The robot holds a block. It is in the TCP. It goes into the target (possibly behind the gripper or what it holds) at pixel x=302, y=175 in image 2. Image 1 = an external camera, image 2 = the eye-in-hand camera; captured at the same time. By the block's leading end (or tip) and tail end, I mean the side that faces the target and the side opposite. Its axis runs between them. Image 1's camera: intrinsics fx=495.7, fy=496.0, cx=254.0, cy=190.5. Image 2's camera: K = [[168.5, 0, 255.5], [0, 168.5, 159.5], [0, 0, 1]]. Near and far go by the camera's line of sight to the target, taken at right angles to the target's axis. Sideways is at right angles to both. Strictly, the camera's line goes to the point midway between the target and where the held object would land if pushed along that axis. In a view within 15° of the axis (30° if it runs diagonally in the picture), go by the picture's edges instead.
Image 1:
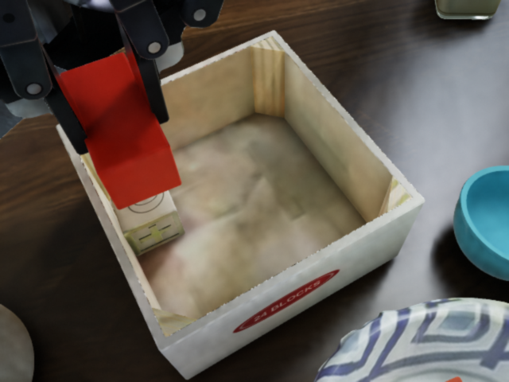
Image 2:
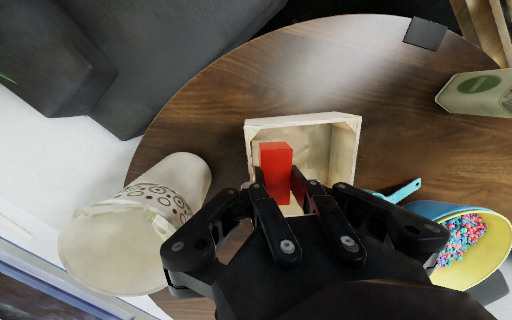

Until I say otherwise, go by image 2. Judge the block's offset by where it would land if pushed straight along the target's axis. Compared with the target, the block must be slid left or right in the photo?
Right
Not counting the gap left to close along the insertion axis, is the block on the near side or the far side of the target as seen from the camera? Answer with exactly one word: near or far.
near
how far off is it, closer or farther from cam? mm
closer, 34.6 mm
